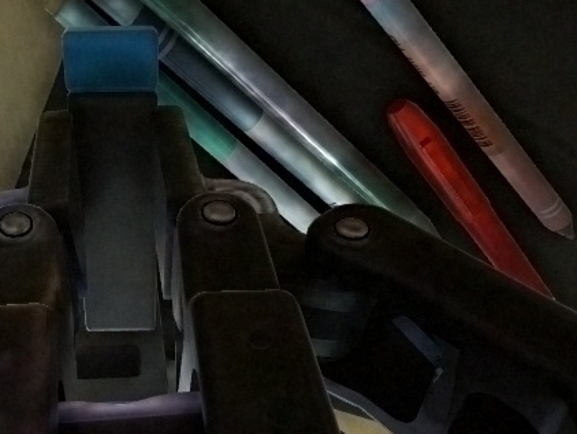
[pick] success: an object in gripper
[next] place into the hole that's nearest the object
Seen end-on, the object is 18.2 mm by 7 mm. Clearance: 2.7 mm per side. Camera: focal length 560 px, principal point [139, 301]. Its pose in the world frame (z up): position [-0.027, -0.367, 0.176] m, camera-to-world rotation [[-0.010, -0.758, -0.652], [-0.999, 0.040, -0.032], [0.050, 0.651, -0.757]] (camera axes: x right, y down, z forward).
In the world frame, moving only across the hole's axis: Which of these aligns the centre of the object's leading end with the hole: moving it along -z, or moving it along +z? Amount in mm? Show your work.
Move right ≈ -6.6 mm, along [0.00, -1.00, -0.03]
Move to the far side ≈ -1.6 mm, along [0.00, 0.03, -1.00]
z: -6.6 × -0.03 + -1.6 × -1.0 = 1.8 mm
Answer: 1.8 mm +z
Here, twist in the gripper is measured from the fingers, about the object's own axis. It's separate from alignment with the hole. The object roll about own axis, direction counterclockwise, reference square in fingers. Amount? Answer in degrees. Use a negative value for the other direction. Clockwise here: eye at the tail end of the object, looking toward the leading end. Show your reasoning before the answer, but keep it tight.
Across its leading end, its midline runs from [86, 325] to [155, 324]
Square in the fingers, that would run from [86, 326] to [155, 323]
So it's rolled about 2° clockwise
Answer: -2
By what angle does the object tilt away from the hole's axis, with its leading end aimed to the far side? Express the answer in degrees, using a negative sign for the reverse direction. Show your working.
If it were straight, the object would be seen about 47° from end-on
It's seen about 51° from end-on
Its tail end leans 51 - 47 = 4° to the far side, so its leading end points to the near side
Answer: -4
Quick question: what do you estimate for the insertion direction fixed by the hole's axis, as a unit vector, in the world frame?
[-1.00, 0.00, 0.00]
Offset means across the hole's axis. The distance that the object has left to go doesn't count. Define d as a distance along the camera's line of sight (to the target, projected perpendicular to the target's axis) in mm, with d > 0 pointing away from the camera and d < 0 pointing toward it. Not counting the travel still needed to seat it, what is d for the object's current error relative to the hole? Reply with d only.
1.6
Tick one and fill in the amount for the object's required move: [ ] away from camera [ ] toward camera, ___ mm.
Toward camera, 1.6 mm
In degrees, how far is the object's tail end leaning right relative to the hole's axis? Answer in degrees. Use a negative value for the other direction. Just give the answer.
0
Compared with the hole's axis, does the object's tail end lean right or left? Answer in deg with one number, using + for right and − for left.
0
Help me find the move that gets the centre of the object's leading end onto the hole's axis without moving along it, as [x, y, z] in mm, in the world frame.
[0.0, 6.6, 1.8]
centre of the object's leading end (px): [120, 324]
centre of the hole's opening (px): [98, 361]
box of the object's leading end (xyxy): [85, 315, 155, 333]
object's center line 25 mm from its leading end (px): [117, 242]
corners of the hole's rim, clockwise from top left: [57, 347], [140, 344], [142, 376], [54, 380]
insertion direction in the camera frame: [0.01, 0.76, 0.65]
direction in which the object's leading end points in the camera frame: [0.01, 0.81, 0.59]
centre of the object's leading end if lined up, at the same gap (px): [96, 330]
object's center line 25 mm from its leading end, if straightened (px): [117, 247]
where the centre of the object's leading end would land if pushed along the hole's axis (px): [122, 356]
